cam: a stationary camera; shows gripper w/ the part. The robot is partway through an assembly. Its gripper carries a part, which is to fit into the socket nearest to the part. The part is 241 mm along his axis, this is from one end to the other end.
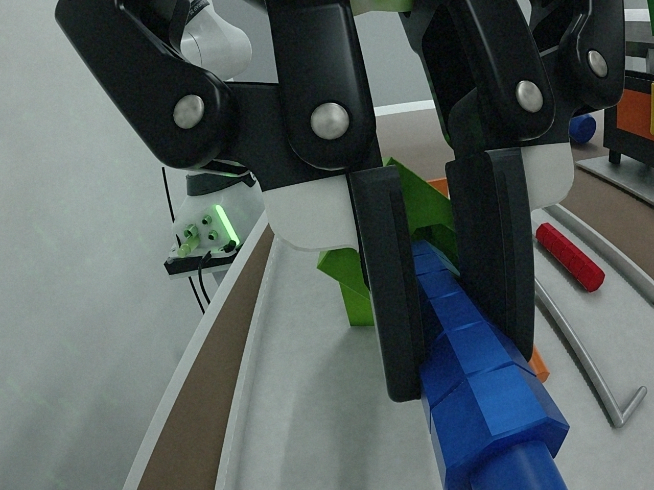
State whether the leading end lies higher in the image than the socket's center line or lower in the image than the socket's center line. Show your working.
Leading end at [415, 268], socket at [434, 258]
Gap along the axis ≈ 1.3 mm
Pushed straight in, it lands at [414, 267]
Its miss has a component of 8.9 px down in the image
Scale that way ≈ 3.46 px/mm
Offset = 8.9 / 3.46 = 2.6 mm
Final answer: lower
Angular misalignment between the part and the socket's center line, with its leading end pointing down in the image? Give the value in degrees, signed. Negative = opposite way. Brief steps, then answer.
Leading end at [415, 268]
50 mm back along its center line: [484, 409]
If it were straight, that would be at [493, 390]
The difference has a component of 20.5 px down in the image
At about 5.62 px/mm, that's 20.5 / 5.62 = 3.6 mm
Its tail end leans asin(3.6 / 50) = 4° that way, so its leading end points up in the image
Final answer: -4
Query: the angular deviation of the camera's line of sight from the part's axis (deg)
27
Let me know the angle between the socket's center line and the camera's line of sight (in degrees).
24
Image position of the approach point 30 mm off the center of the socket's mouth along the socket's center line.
[477, 304]
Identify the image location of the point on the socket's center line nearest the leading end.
[435, 259]
